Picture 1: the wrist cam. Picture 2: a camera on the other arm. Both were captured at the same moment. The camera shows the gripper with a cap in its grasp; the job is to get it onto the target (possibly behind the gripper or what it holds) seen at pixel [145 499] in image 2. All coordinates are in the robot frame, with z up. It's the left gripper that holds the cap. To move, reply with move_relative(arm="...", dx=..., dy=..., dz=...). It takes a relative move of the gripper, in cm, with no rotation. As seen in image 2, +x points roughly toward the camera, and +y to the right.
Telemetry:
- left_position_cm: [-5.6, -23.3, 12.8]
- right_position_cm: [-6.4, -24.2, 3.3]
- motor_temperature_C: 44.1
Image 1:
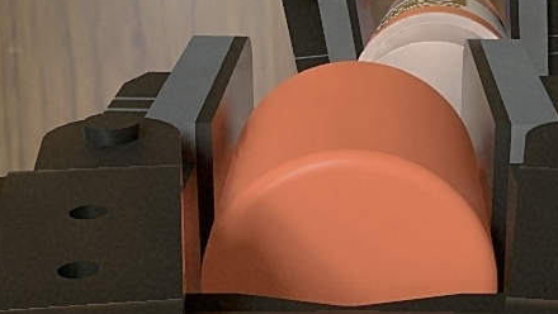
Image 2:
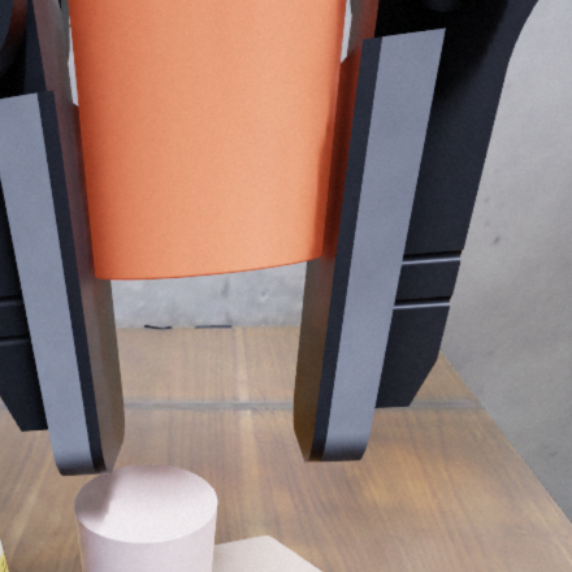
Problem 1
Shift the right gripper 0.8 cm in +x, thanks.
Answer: move_relative(arm="right", dx=0.8, dy=0.0, dz=0.0)

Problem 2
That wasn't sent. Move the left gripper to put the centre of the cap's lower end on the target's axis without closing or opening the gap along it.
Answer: move_relative(arm="left", dx=-0.1, dy=-0.8, dz=0.0)

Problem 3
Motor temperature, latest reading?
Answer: 44.1 C
